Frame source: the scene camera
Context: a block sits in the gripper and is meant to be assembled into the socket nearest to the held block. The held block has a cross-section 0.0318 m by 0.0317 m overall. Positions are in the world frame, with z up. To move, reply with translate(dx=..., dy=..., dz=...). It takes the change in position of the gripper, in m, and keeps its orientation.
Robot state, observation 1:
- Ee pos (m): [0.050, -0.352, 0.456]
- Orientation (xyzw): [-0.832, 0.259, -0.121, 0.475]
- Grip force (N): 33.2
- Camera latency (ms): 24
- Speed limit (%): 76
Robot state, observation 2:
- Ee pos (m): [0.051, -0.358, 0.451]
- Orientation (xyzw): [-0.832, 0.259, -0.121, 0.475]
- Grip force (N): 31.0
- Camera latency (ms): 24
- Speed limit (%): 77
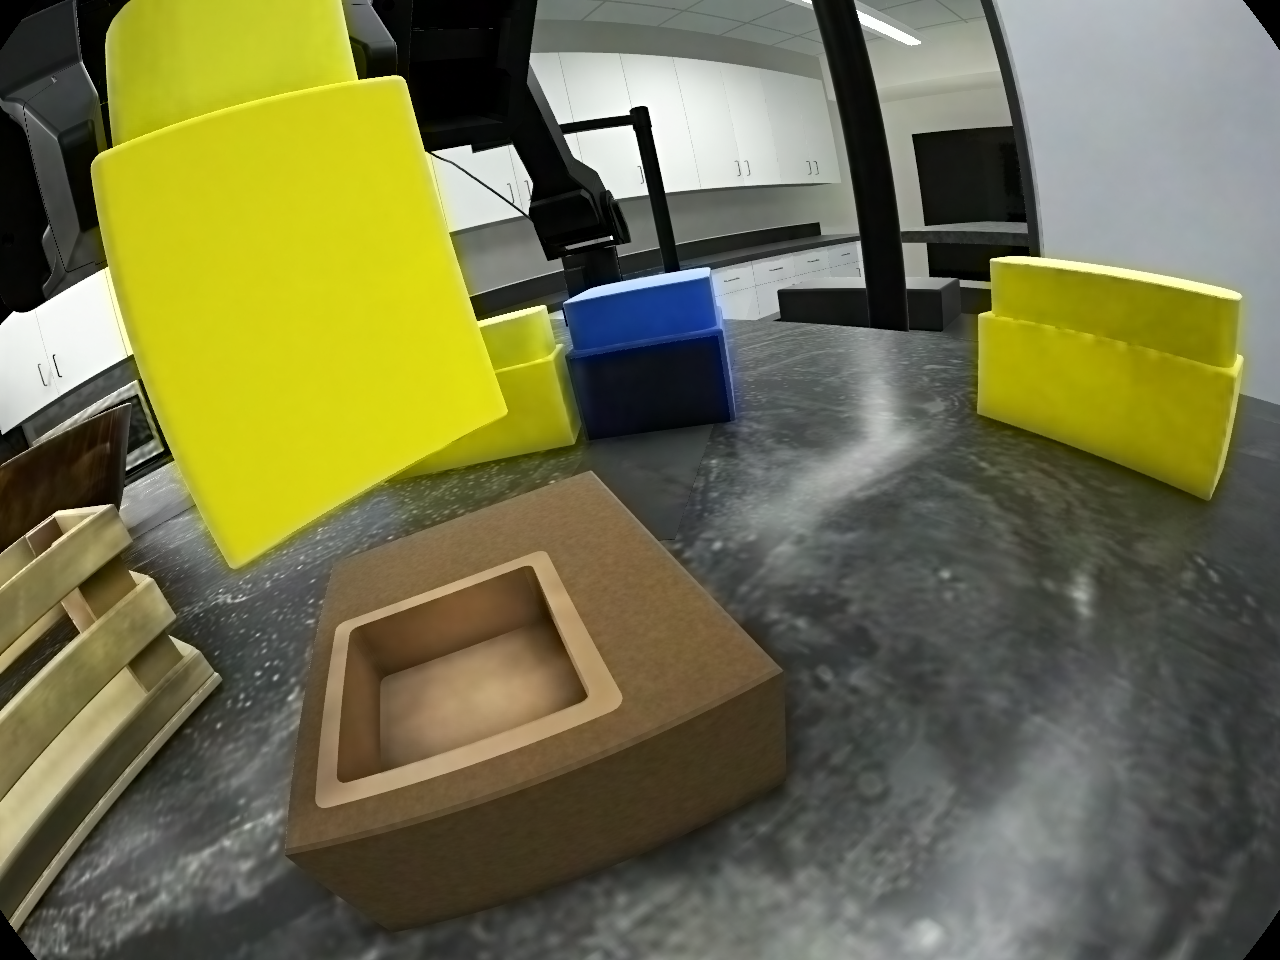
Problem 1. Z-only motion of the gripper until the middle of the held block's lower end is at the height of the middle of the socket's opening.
translate(dx=0.000, dy=0.000, dz=-0.034)
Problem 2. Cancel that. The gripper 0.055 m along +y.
translate(dx=0.000, dy=0.055, dz=0.000)
